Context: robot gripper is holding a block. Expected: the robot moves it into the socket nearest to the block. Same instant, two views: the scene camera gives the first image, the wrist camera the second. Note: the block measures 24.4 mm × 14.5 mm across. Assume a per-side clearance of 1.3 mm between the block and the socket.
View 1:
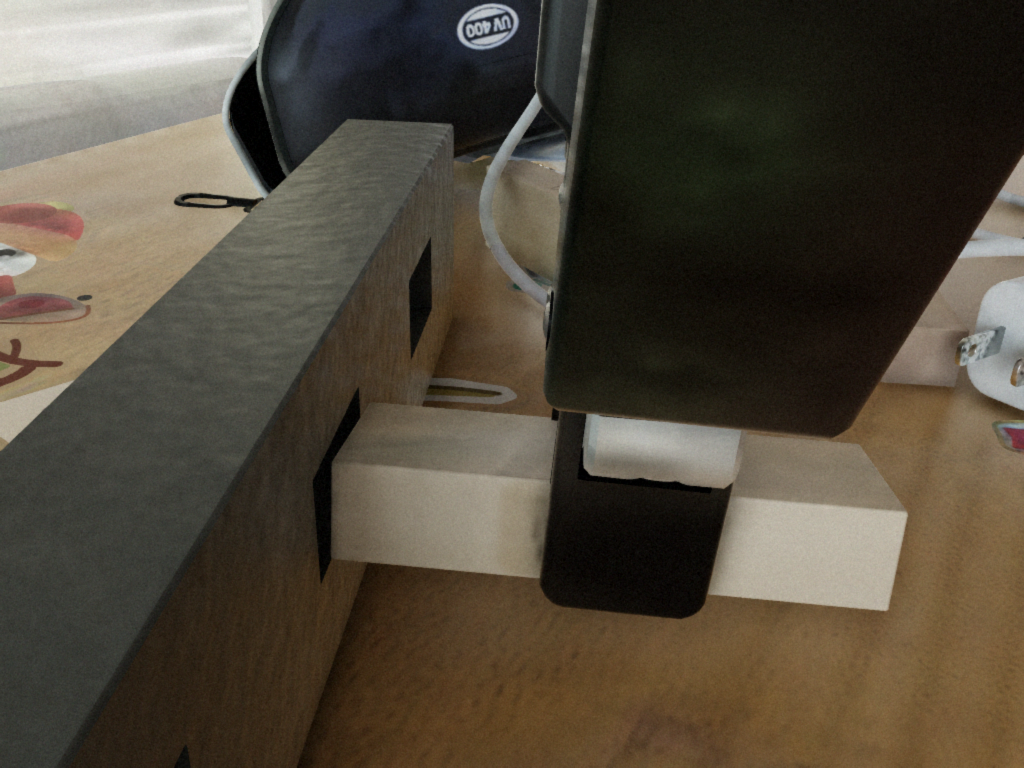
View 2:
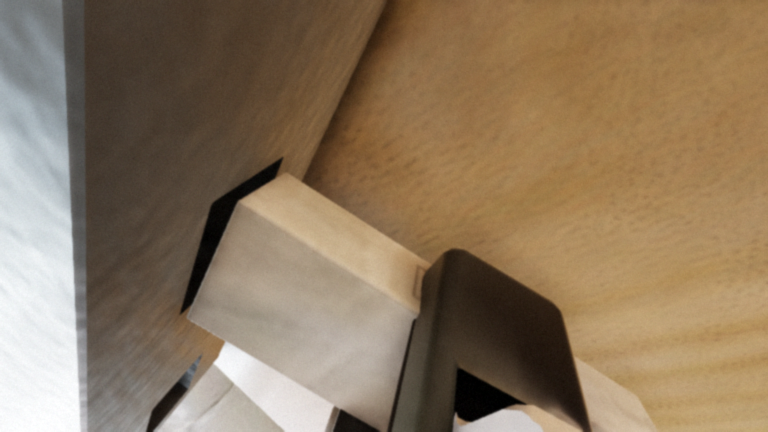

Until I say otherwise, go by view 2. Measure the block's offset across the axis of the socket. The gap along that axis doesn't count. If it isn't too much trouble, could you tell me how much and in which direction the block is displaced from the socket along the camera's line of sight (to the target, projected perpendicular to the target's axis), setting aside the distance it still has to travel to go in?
0.7 mm toward the camera
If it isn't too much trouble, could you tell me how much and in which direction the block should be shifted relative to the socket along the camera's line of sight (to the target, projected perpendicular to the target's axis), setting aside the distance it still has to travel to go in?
0.7 mm away from the camera
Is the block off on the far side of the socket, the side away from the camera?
No
